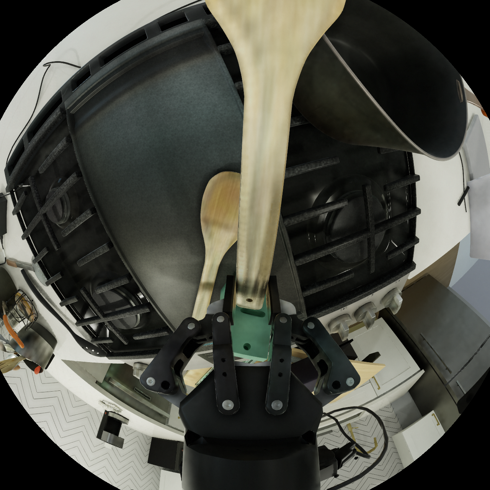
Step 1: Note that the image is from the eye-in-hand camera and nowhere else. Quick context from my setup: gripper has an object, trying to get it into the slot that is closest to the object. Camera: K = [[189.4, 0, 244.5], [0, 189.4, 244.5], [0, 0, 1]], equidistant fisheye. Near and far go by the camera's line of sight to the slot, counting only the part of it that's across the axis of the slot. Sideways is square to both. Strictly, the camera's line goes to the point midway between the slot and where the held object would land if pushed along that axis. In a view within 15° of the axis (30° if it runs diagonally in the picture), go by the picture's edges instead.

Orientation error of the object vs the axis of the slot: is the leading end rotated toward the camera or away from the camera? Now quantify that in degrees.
away, 8 degrees
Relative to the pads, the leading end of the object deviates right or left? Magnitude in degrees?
left, 1 degree
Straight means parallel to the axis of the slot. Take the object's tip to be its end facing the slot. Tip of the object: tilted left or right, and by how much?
Right by 8°
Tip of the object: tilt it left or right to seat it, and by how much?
Left by 8°
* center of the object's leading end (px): [248, 306]
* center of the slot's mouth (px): [252, 312]
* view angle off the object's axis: 24 degrees
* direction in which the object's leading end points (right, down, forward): [-0.02, 0.68, 0.73]
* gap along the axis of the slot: 12.2 mm
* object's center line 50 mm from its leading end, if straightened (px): [262, 277]
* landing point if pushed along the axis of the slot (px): [246, 311]
